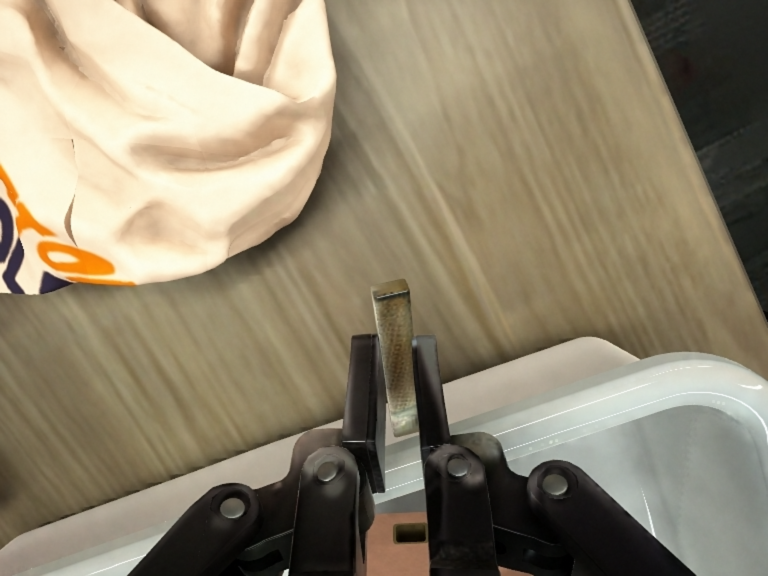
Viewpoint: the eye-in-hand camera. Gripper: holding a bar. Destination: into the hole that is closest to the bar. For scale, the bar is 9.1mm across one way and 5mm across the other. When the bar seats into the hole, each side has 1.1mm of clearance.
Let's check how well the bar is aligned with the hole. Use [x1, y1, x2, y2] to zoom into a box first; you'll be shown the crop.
[250, 266, 560, 576]
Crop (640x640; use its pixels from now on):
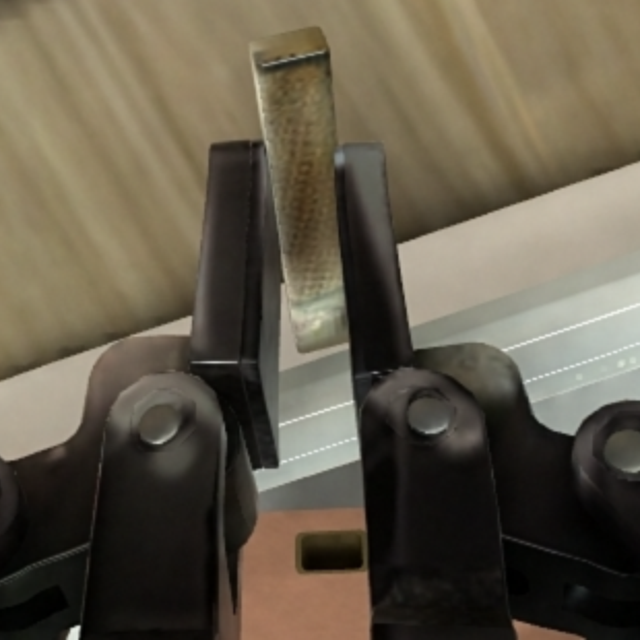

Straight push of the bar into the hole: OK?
Not yet. Swing the bar's tail end 8 deg away from the viewer, pivoting on its leading end. Turn it 13 deg clockwise, as seen from its tail end. Shift the bar 1.7 mm to the left and 2.4 mm away from the viewer. Then push it straight in.

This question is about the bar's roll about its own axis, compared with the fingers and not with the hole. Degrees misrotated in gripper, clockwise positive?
-14°

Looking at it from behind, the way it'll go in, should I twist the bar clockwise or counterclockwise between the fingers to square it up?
clockwise

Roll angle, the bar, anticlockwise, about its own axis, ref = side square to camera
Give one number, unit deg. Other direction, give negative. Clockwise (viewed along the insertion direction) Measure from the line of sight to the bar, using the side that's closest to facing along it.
9
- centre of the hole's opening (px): x=331, y=551
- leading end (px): x=323, y=336
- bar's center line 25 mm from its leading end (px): x=311, y=232
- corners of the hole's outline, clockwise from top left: x=300, y=535, x=361, y=532, x=363, y=568, x=301, y=571
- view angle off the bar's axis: 34 deg
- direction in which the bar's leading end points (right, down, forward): [0.10, 0.75, 0.66]
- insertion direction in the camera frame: [0.08, 0.83, 0.55]
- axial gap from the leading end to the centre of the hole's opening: 60.1 mm
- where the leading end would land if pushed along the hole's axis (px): x=342, y=563
